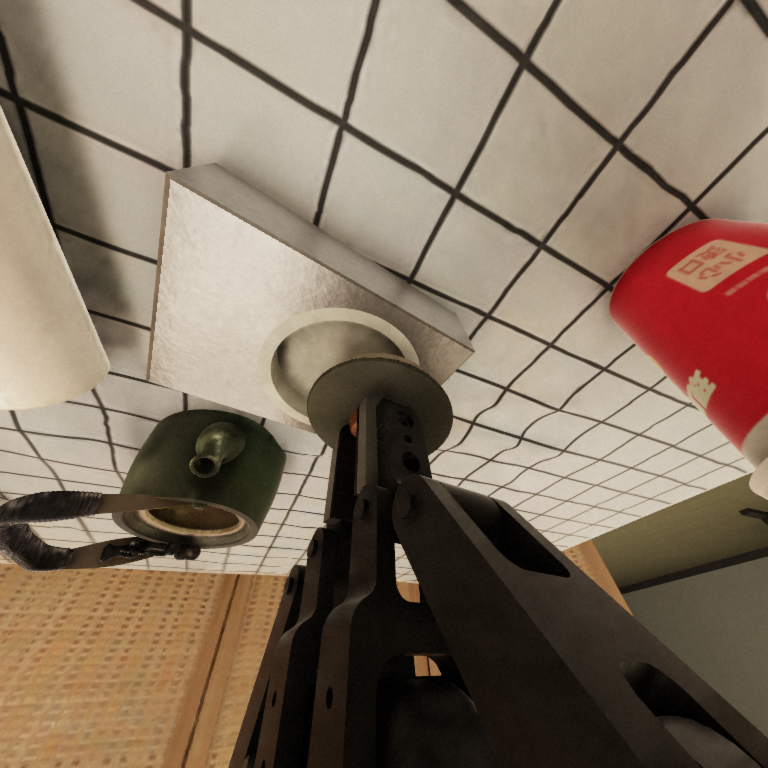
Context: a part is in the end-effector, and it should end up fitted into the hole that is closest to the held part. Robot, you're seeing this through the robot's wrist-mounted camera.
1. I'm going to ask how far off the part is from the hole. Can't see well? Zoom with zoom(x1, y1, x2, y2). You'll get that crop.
zoom(190, 140, 610, 560)
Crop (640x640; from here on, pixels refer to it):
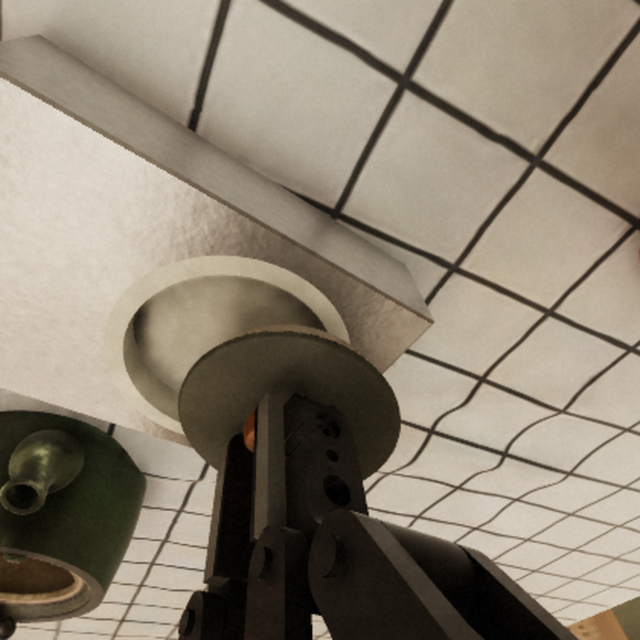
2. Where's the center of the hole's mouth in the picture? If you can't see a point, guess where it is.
(231, 367)
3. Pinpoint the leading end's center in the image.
(292, 398)
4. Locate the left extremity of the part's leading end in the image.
(205, 388)
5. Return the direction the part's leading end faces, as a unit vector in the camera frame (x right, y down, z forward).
[0.10, -0.61, 0.79]
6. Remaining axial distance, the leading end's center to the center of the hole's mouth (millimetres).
8.5 mm
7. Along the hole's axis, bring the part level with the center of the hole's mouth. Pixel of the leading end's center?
(290, 378)
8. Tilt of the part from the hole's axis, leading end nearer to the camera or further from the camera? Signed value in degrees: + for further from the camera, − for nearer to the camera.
4.0
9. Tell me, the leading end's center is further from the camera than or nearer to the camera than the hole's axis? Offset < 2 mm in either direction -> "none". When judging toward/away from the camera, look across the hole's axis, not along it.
Further
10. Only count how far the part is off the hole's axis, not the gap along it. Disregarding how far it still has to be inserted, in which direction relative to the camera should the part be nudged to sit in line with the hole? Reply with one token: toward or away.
toward
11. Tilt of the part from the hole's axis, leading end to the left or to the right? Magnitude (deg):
Right, 9.0 degrees
